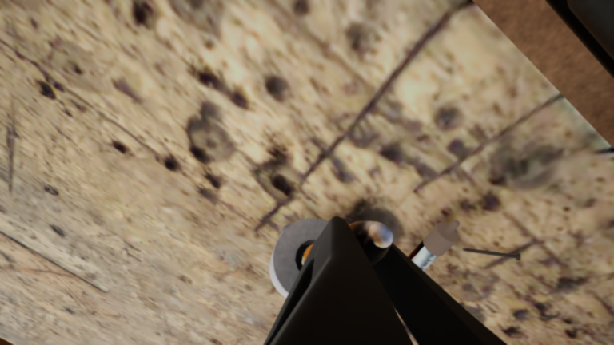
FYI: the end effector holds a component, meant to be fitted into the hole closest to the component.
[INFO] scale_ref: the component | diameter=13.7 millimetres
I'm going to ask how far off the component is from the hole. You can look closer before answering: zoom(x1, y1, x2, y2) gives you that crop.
zoom(260, 200, 390, 330)
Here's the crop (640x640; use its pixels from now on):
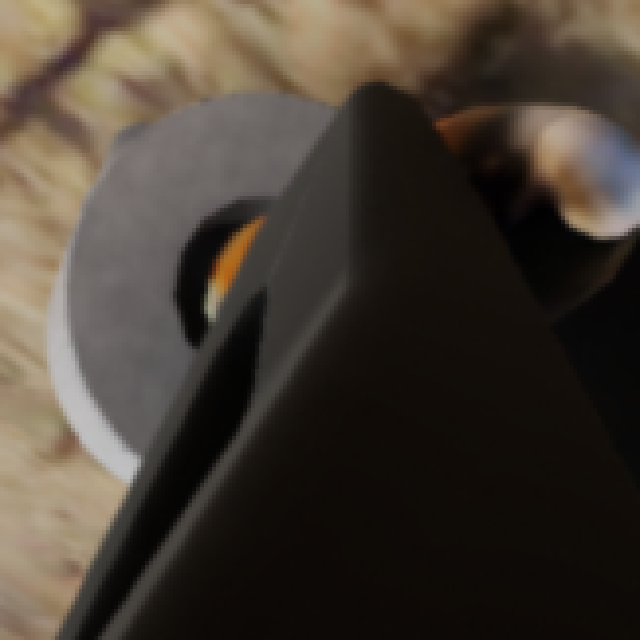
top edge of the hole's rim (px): (267, 194)
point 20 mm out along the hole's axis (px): (318, 256)
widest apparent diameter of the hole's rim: 195 px
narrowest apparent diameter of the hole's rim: 182 px
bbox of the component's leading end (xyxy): [205, 216, 369, 396]

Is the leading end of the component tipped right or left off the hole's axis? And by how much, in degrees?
8.7° left

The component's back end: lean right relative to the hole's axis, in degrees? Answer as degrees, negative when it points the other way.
8.7
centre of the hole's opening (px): (267, 290)

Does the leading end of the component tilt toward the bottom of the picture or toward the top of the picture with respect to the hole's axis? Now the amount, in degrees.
1.1° down
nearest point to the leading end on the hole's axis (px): (280, 282)

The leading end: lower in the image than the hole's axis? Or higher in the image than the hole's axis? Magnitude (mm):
1.6 mm lower

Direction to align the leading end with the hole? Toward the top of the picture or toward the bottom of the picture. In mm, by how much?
1.6 mm up
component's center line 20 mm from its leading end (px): (390, 266)
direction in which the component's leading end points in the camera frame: [-0.30, 0.37, 0.88]
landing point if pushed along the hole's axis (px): (275, 311)
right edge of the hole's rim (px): (360, 292)
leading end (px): (288, 304)
